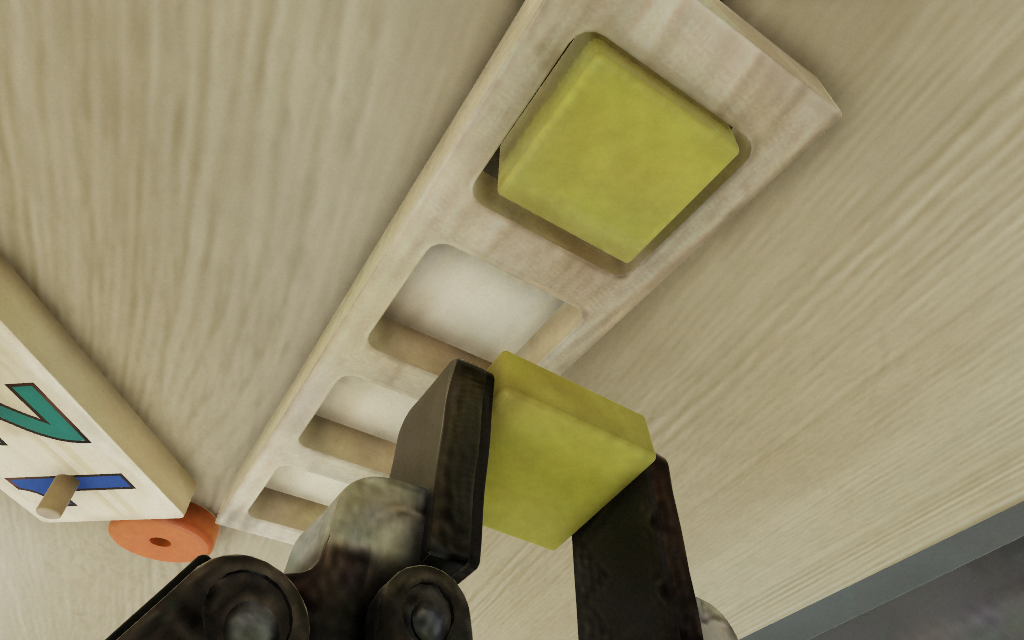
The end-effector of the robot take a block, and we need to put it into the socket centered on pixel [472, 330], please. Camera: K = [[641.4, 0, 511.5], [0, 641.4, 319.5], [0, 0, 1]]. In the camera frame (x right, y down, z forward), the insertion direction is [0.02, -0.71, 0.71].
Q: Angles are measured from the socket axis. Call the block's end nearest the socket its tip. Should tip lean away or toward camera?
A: toward
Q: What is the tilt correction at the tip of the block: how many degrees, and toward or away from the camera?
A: 9° toward the camera
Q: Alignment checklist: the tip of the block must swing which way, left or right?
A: right
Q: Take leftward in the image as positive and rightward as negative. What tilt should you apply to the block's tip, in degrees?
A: -3°
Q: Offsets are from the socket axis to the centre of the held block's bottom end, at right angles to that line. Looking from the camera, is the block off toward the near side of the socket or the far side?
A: Near side
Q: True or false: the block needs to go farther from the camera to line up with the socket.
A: True
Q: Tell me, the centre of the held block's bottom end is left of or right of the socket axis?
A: right
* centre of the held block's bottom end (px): [529, 435]
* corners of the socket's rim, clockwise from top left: [436, 238], [590, 314], [500, 401], [361, 344]
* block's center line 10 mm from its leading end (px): [532, 477]
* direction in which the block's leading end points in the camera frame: [-0.03, -0.59, 0.81]
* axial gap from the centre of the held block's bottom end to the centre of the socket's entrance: 0.0344 m
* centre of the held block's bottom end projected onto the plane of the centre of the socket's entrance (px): [529, 308]
